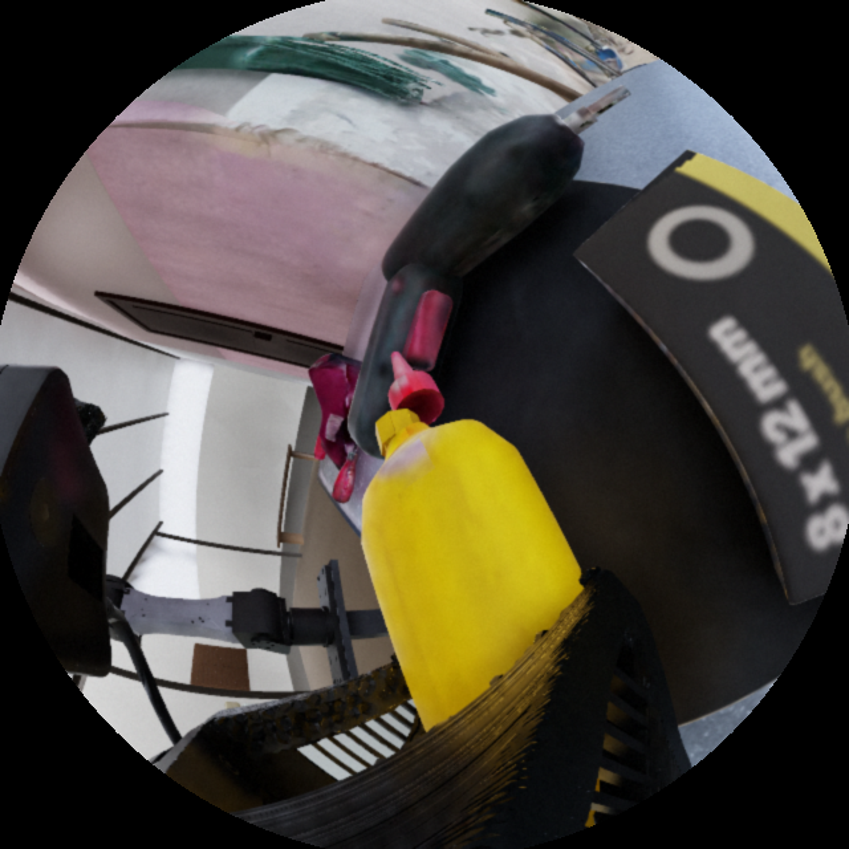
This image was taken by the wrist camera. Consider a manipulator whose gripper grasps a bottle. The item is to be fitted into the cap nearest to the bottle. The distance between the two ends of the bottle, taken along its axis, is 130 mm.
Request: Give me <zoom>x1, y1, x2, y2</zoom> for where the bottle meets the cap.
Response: <zoom>300, 370, 510, 580</zoom>
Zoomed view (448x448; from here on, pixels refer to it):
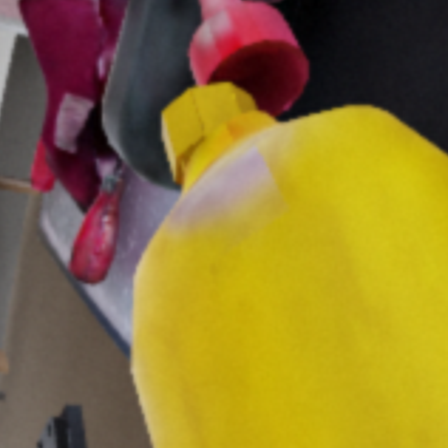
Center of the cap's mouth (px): (256, 85)
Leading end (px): (206, 115)
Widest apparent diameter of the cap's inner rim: 98 px
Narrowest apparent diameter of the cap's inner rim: 66 px
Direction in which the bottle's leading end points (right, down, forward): [-0.32, -0.75, 0.58]
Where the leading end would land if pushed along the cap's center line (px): (195, 84)
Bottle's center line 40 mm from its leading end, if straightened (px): (291, 348)

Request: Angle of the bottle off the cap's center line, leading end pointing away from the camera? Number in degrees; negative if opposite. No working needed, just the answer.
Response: -4.2

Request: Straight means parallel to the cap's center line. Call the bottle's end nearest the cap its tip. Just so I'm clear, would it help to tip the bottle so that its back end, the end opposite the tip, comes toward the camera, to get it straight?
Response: Yes

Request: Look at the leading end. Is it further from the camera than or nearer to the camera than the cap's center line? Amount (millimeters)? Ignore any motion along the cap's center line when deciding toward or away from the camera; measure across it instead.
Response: Nearer, 5.8 mm

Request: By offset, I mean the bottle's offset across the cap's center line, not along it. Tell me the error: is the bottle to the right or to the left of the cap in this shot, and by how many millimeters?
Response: To the left, 9.4 millimeters

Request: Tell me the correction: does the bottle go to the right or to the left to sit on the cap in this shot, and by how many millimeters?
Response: To the right, 9.4 millimeters
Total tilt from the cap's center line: 4.2°
